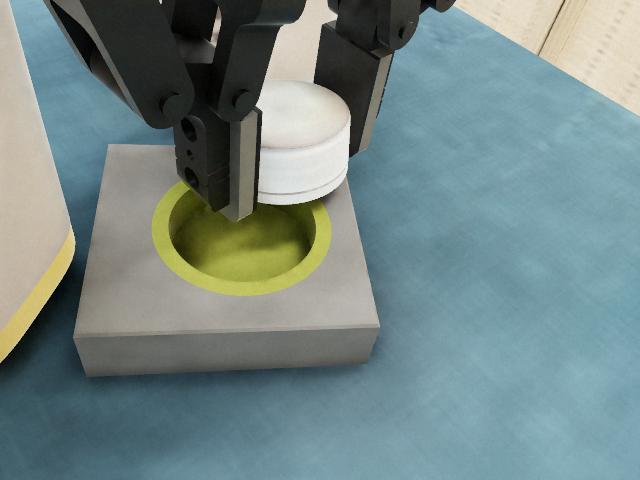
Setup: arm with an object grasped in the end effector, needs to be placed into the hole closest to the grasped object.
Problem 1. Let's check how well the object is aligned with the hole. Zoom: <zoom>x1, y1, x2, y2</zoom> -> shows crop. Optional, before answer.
<zoom>90, 40, 420, 370</zoom>
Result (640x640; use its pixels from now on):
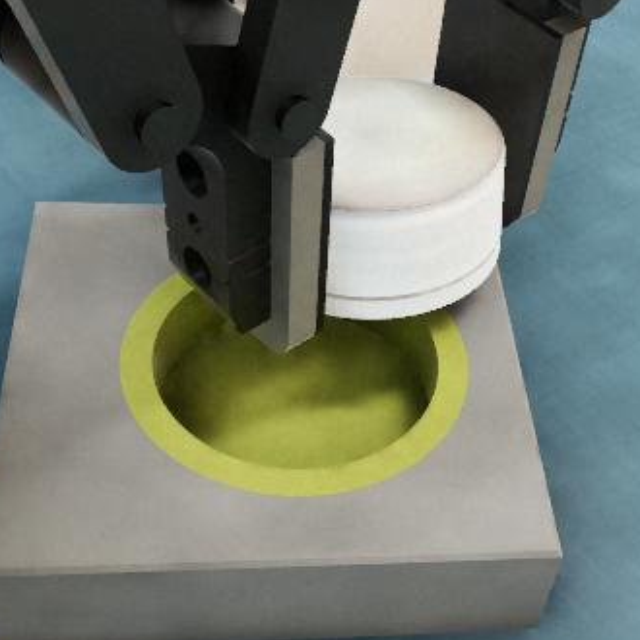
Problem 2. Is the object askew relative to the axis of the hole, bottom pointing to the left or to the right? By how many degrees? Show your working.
Bottom at (372, 239)
10 mm back along its center line: (371, 186)
If it were straight, that would be at (377, 190)
The difference has a component of 6.1 px to the left
At about 6.52 px/mm, that's 6.1 / 6.52 = 0.9 mm
Its top leans asin(0.9 / 10) = 5° that way, so its bottom points to the right
So: right, 5°
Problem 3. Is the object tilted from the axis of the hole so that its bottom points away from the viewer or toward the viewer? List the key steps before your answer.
If it were straight, the object would be seen about 49° from end-on
It's seen about 55° from end-on
Its top leans 55 - 49 = 6° away from the viewer, so its bottom points toward the viewer
So: toward
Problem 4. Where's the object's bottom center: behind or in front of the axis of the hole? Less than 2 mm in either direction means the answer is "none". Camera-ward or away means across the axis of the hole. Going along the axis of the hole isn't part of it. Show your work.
Bottom at (372, 239), hole at (298, 356)
Gap along the axis ≈ 3.0 mm
Pushed straight in, it lands at (371, 253)
Its miss has a component of 108.0 px away from the viewer
Scale that way ≈ 4.51 px/mm
Offset = 108.0 / 4.51 = 23.9 mm
So: behind
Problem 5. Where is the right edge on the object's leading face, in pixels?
(499, 241)
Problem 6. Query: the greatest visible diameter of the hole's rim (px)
287 px
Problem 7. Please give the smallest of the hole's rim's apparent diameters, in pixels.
207 px
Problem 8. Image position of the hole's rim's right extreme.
(438, 367)
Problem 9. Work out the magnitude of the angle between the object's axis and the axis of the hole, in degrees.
8°
